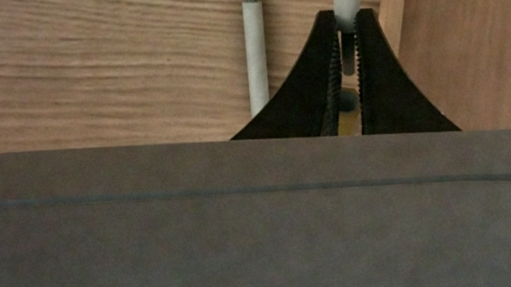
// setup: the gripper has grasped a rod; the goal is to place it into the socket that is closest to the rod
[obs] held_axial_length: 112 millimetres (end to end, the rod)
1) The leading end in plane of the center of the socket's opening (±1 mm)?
No
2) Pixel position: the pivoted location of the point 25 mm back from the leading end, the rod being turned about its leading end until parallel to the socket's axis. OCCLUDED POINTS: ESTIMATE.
(364, 19)
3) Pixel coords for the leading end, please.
(348, 71)
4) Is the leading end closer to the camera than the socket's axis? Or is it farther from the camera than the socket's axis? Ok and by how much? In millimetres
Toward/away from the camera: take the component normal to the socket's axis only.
Closer, 5 mm
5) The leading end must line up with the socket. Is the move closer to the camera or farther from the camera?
Farther
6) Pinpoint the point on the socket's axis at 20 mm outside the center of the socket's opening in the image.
(355, 66)
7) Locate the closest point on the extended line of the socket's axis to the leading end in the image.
(356, 63)
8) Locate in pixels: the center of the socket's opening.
(344, 101)
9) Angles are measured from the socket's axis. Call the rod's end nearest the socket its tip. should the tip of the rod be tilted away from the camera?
no
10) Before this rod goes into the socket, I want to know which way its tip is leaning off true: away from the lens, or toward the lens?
Away from the lens
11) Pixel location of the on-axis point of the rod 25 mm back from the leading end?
(347, 18)
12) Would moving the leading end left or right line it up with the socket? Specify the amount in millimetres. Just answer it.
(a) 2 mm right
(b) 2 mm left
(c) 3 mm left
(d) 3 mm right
a
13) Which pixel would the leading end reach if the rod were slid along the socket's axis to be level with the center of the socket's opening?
(337, 109)
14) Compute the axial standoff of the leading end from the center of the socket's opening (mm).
21 mm
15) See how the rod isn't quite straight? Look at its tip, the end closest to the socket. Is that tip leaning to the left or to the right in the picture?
Right
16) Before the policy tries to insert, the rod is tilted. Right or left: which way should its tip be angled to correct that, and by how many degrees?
Left, 12 degrees
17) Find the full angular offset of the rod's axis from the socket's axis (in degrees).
12°
